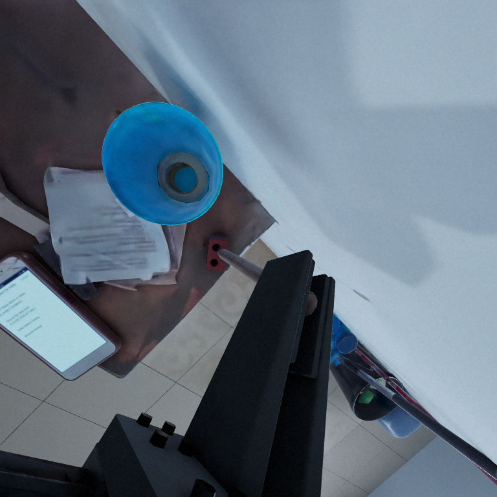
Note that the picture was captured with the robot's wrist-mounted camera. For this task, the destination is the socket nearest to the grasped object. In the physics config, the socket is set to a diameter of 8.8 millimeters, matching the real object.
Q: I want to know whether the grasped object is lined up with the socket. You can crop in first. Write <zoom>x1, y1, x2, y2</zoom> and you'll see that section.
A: <zoom>160, 200, 260, 300</zoom>
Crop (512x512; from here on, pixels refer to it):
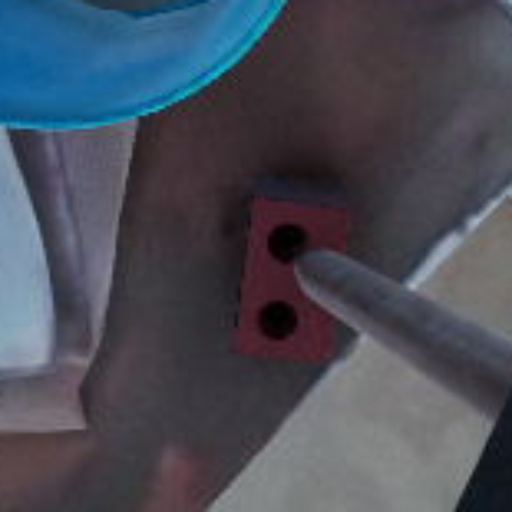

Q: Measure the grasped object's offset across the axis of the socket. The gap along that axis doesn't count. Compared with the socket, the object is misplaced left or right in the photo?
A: Right

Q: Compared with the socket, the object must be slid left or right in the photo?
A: Left

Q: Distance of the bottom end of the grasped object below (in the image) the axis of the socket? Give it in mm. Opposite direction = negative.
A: 1.1

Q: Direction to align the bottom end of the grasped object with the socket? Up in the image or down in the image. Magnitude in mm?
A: 1.1 mm up

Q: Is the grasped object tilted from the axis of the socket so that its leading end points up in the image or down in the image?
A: down

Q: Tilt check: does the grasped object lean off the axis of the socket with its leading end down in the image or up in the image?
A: down

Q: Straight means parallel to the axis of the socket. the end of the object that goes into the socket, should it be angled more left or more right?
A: right

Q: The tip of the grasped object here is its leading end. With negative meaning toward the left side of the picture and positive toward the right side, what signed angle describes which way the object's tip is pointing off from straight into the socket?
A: -13°

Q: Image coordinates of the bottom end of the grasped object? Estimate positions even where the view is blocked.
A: (296, 259)

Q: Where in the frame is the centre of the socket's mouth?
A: (288, 243)

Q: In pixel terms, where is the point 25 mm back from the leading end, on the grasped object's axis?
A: (331, 279)

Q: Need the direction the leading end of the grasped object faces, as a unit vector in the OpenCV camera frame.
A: [-0.39, -0.14, 0.91]

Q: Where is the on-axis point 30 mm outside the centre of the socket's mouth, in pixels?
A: (291, 283)

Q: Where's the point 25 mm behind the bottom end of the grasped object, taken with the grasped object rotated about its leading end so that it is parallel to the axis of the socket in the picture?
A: (300, 295)

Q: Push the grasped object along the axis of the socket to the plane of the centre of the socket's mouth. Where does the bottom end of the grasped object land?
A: (295, 248)

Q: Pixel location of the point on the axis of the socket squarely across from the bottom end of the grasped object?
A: (288, 254)

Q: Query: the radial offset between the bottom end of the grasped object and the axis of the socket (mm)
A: 1.9
